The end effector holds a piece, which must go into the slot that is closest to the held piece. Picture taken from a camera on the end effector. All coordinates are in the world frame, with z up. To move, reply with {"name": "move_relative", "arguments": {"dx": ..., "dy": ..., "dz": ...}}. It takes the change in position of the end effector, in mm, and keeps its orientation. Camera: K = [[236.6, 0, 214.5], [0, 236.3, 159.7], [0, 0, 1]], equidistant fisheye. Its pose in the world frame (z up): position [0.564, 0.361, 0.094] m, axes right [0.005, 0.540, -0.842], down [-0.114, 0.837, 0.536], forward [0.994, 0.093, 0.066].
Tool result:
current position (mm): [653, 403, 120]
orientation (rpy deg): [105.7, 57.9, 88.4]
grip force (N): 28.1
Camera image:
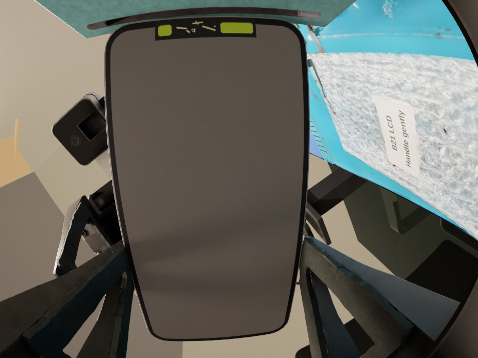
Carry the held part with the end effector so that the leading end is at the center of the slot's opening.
{"name": "move_relative", "arguments": {"dx": 0, "dy": -2, "dz": -1}}
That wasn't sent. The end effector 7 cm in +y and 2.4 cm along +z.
{"name": "move_relative", "arguments": {"dx": 0, "dy": 70, "dz": 24}}
